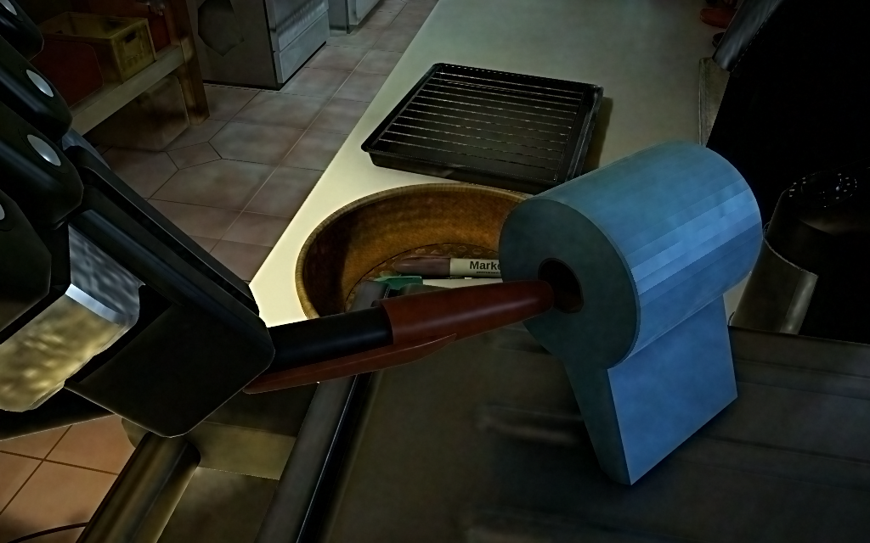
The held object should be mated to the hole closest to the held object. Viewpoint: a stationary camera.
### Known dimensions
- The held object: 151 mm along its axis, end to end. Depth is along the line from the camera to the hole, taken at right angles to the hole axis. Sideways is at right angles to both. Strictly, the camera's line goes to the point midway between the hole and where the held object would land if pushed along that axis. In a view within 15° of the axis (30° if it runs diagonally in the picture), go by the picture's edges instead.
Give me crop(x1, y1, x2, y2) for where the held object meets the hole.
crop(350, 130, 650, 430)
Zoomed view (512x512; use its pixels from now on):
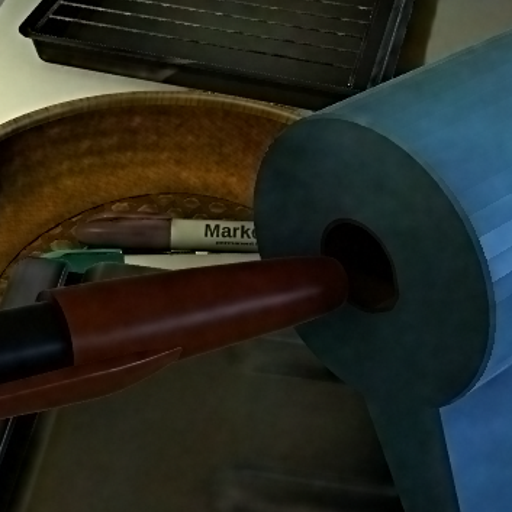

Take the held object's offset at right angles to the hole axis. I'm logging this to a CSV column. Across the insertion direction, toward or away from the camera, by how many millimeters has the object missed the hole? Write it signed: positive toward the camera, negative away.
-2

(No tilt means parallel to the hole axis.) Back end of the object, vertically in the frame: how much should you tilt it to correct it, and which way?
14°, down

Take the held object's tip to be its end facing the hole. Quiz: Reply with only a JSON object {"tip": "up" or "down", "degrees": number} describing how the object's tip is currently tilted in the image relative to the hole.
{"tip": "down", "degrees": 14}

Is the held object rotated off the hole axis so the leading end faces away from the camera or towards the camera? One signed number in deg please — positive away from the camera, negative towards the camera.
-1

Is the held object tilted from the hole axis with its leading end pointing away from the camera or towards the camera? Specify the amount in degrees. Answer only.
Towards, 1 degree
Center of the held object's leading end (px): (333, 281)
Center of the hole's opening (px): (359, 267)
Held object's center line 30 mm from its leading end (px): (111, 328)
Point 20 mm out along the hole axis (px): (235, 334)
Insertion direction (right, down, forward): [0.79, -0.37, 0.49]
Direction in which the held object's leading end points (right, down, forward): [0.89, -0.15, 0.44]
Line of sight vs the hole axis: 51 degrees
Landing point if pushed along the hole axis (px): (351, 272)
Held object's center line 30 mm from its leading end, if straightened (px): (137, 388)
